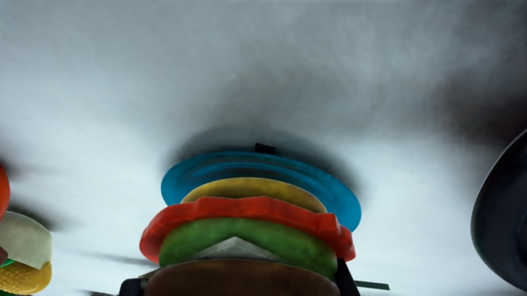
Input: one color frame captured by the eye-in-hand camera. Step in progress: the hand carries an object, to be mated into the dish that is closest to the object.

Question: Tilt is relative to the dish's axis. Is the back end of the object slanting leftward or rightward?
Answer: It slants rightward.
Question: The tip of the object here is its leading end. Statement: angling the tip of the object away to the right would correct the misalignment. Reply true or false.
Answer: true
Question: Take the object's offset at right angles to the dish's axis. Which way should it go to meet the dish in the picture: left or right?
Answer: Right
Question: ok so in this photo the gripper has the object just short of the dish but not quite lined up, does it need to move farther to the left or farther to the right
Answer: farther to the right
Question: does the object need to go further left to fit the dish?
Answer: no
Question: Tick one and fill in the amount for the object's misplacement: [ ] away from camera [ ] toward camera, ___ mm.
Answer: Toward camera, 23 mm
